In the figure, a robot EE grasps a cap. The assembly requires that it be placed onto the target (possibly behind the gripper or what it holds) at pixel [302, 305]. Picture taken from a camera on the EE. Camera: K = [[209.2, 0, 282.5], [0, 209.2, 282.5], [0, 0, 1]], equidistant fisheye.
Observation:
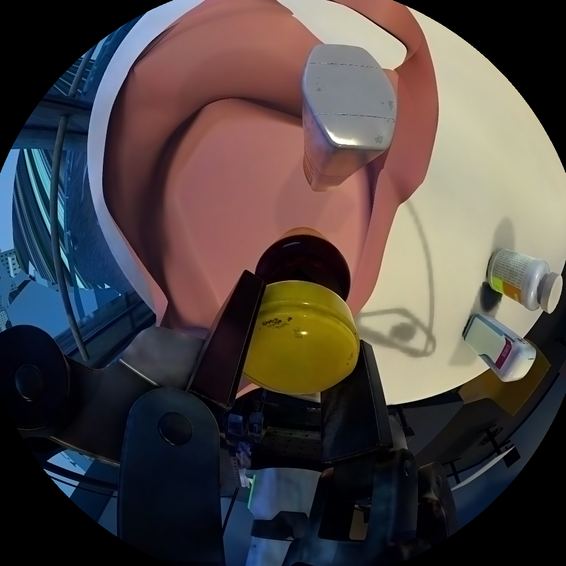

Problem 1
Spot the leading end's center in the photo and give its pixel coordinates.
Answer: [295, 330]
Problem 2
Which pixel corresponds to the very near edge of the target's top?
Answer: [304, 263]
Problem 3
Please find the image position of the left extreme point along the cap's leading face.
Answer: [238, 326]
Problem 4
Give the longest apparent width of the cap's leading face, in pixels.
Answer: 115 px
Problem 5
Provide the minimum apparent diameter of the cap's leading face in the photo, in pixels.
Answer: 85 px
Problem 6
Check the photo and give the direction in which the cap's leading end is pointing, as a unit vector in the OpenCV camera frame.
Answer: [0.10, -0.51, 0.86]
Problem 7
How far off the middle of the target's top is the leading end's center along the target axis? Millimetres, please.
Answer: 10 mm
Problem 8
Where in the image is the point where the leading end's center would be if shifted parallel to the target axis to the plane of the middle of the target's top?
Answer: [296, 317]
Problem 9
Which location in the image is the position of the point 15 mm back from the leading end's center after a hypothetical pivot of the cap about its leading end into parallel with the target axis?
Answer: [292, 357]
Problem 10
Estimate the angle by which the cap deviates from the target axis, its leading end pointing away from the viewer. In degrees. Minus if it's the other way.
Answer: -13
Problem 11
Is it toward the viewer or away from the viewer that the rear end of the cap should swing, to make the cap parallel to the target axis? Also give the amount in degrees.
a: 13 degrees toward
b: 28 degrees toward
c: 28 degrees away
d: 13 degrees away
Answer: a
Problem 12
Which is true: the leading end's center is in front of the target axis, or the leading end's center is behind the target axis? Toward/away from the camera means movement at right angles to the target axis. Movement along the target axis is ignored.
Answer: Behind
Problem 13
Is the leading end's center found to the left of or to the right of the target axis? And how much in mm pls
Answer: Left, 2 mm
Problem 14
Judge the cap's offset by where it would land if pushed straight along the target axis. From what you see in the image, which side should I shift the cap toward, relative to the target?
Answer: The right
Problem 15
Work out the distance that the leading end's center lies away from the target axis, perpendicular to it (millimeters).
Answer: 6 mm
